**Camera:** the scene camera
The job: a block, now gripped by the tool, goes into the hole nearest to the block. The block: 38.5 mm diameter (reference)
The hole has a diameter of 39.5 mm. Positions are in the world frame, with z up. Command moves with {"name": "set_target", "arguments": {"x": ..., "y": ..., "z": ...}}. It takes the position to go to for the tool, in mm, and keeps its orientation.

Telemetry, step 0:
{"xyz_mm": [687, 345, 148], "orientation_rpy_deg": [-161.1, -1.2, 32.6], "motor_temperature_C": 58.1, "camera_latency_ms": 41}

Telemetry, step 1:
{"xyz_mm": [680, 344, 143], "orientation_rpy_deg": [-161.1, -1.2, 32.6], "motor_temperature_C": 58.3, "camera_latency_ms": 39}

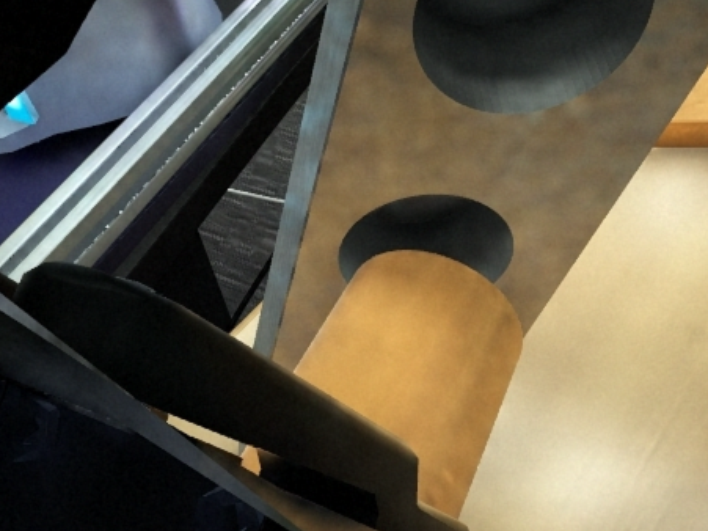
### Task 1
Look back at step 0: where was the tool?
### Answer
[687, 345, 148]
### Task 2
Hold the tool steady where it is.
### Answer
{"name": "set_target", "arguments": {"x": 680, "y": 344, "z": 143}}
